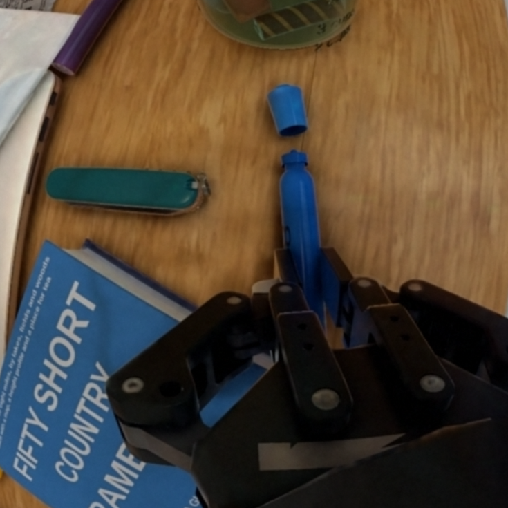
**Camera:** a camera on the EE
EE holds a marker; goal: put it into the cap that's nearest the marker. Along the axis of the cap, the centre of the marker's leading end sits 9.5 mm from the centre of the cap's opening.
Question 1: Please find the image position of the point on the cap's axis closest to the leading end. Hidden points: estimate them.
[297, 148]
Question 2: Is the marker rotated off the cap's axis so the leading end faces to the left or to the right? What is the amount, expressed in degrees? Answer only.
6° right
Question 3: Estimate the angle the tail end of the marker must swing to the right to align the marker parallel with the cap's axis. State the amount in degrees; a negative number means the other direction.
6
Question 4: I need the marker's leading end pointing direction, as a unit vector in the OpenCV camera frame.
[-0.07, -1.00, 0.02]
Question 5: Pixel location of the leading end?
[293, 149]
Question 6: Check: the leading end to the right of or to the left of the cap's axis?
Left
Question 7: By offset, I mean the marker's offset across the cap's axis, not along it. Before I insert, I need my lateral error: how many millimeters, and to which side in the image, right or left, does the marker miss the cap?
2.1 mm, left
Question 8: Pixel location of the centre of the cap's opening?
[293, 130]
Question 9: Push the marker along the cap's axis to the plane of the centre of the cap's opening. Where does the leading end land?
[289, 131]
